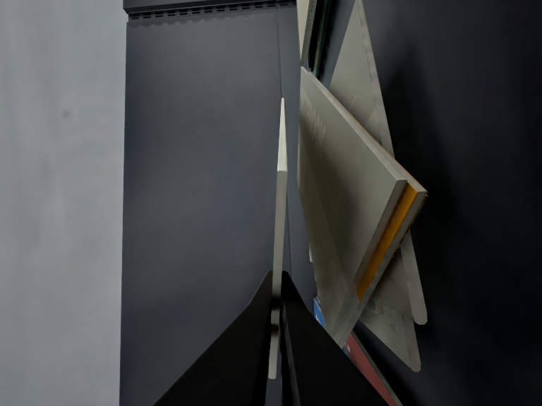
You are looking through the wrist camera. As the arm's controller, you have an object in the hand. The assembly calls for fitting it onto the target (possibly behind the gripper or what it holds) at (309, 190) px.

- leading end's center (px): (281, 199)
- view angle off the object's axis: 89°
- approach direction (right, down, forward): [1.00, -0.05, -0.04]
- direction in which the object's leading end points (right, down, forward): [1.00, 0.03, -0.04]

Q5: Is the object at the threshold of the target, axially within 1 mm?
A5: no
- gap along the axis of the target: 26.1 mm
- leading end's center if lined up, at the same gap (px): (280, 192)
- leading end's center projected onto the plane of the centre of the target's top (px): (311, 198)

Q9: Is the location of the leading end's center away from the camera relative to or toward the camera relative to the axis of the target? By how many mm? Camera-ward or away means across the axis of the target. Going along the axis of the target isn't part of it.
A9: Hard to tell from this view: probably between 15.0 mm toward and 7.0 mm away. I'd look again from closer, or from another side.

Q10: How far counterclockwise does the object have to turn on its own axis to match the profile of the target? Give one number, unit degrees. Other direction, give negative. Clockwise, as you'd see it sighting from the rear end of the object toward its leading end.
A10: -9

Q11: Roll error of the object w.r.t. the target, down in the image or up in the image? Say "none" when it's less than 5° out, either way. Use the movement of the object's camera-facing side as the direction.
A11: up

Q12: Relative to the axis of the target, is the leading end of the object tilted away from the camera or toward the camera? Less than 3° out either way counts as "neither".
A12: neither

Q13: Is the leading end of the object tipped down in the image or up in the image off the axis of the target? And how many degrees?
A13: 5° down
